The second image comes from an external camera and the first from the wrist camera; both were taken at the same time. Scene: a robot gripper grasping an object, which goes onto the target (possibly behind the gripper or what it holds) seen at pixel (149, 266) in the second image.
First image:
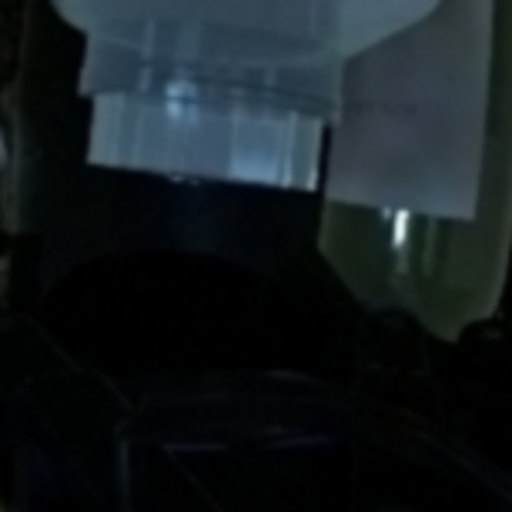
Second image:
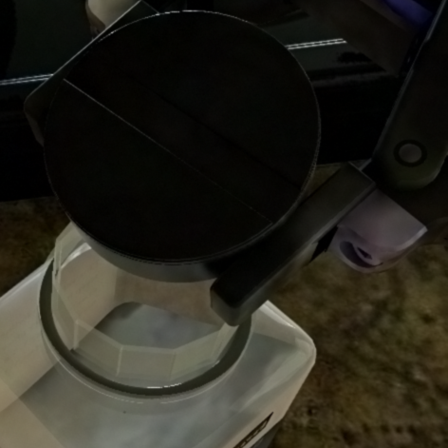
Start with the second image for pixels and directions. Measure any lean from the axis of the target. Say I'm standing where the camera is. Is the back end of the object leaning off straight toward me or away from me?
Toward
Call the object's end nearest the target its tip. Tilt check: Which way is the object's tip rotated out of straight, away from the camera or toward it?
The tip is rotated 20° away from the camera.
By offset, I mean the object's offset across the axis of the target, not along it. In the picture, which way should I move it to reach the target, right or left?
left
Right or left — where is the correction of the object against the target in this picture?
Left
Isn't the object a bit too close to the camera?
No
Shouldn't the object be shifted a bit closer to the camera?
Yes
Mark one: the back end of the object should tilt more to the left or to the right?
right
